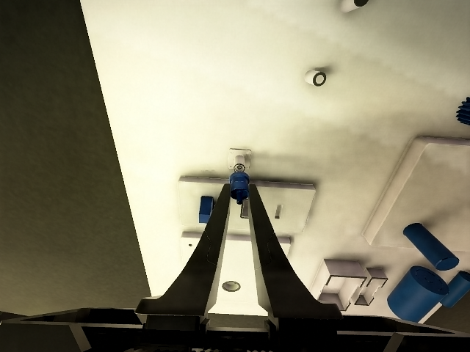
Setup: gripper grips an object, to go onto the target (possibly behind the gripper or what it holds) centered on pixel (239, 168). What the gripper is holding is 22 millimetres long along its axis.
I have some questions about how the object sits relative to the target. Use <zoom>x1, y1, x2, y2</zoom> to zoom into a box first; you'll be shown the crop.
<zoom>190, 120, 290, 220</zoom>
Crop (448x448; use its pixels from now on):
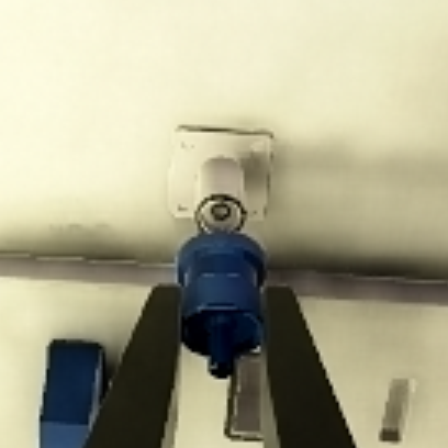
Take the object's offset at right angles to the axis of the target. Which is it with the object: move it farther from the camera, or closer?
Move it closer to the camera, 2 mm.
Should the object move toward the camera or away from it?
toward
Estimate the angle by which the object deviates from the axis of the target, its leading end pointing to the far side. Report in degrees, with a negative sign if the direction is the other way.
-16
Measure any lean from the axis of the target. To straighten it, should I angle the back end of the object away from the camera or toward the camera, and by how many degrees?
Toward the camera, 16 degrees
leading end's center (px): (221, 260)
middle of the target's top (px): (220, 217)
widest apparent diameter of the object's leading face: 91 px
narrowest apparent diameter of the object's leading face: 62 px
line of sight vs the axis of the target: 28°
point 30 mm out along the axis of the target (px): (221, 320)
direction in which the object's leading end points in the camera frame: [0.01, -0.72, 0.69]
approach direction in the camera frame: [0.02, -0.51, 0.86]
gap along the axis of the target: 10 mm
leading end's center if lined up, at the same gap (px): (220, 248)
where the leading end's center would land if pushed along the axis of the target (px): (220, 229)
